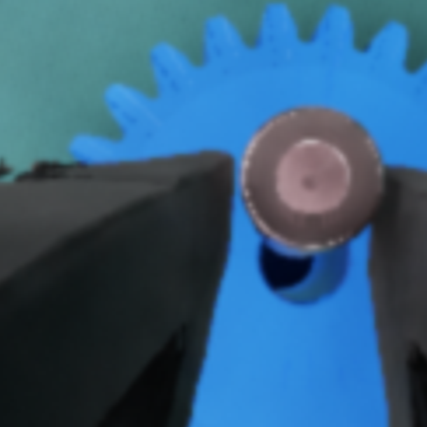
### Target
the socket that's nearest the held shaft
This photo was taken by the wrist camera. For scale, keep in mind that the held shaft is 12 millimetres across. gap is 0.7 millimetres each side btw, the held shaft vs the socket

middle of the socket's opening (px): [304, 257]
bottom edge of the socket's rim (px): [304, 301]
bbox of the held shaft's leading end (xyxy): [252, 164, 344, 256]
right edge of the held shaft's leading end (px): [344, 210]
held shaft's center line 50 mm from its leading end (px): [312, 177]
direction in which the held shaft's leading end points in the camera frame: [0.04, 0.10, 0.99]
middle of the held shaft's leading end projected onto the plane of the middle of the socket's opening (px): [281, 216]
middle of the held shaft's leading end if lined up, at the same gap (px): [327, 259]
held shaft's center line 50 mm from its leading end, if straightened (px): [361, 188]
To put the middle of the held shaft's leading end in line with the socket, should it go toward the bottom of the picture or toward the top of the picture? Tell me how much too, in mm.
down, 6 mm
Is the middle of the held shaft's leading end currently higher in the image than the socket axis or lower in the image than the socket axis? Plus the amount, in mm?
higher, 6 mm
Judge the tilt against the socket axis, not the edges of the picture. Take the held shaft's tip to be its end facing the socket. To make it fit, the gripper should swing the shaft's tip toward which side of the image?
Left
